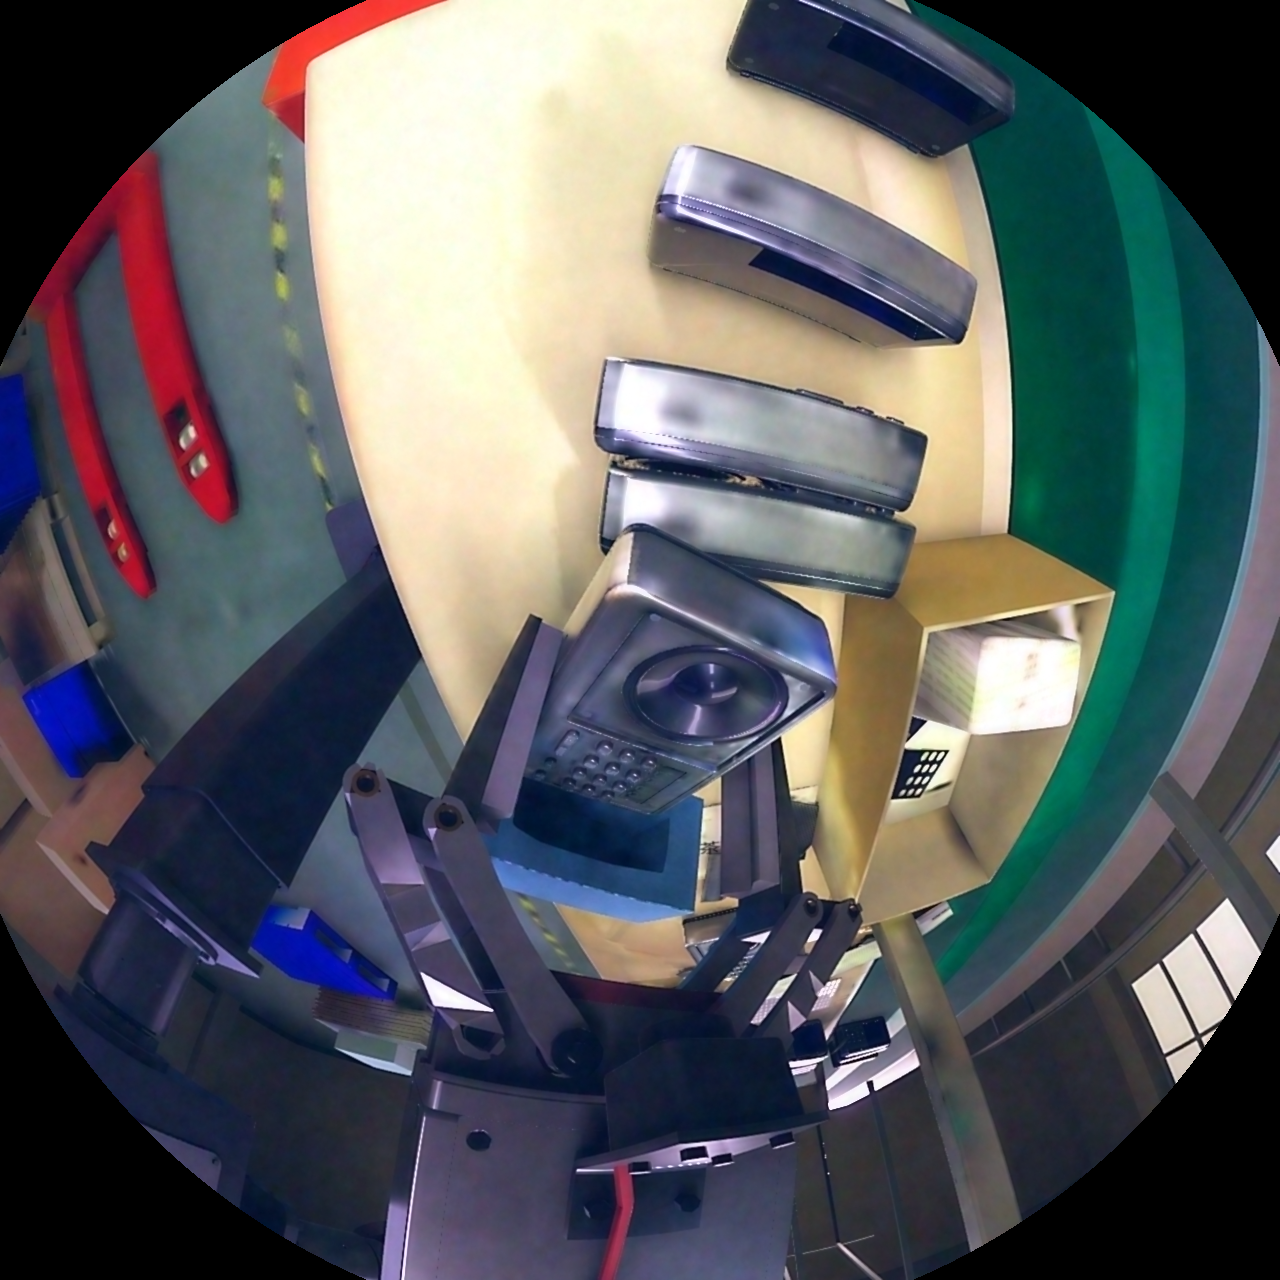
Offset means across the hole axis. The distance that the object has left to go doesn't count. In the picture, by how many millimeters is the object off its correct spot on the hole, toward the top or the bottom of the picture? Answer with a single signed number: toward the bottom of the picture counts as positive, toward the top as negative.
-18.5 mm
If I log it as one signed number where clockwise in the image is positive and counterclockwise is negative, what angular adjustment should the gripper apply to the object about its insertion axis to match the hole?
2°
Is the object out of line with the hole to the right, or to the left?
left
